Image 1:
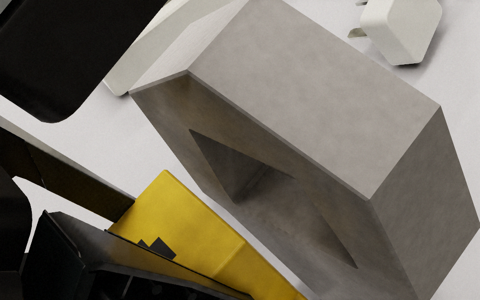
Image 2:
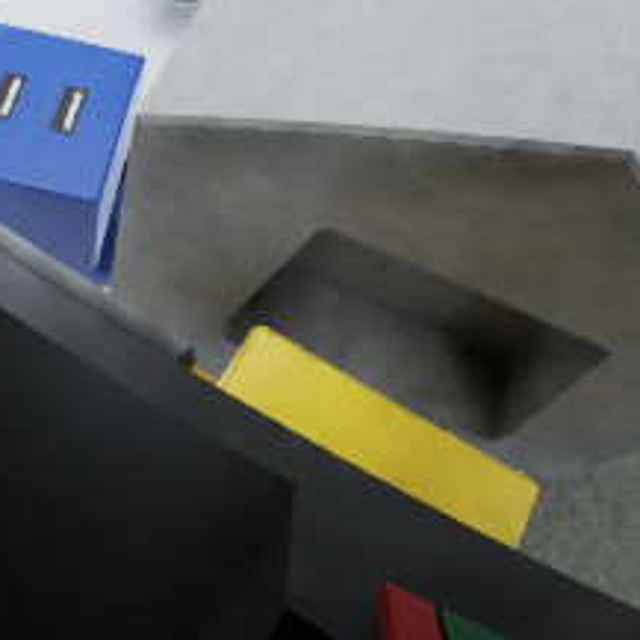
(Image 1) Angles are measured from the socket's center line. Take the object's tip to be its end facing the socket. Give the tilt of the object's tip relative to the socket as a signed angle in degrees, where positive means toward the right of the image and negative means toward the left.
+3°
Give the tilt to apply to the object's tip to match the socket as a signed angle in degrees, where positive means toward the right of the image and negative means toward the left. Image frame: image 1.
-3°
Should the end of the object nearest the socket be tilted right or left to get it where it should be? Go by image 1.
left
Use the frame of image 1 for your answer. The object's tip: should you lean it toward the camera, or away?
away
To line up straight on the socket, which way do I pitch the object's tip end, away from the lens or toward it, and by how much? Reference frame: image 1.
Away from the lens, 11°
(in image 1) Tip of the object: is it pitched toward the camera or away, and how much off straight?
Toward, 11°
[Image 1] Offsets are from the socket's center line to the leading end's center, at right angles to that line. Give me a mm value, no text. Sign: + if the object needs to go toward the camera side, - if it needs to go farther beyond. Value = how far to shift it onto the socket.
6.4
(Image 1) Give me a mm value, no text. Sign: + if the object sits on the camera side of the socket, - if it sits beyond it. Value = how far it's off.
-6.4
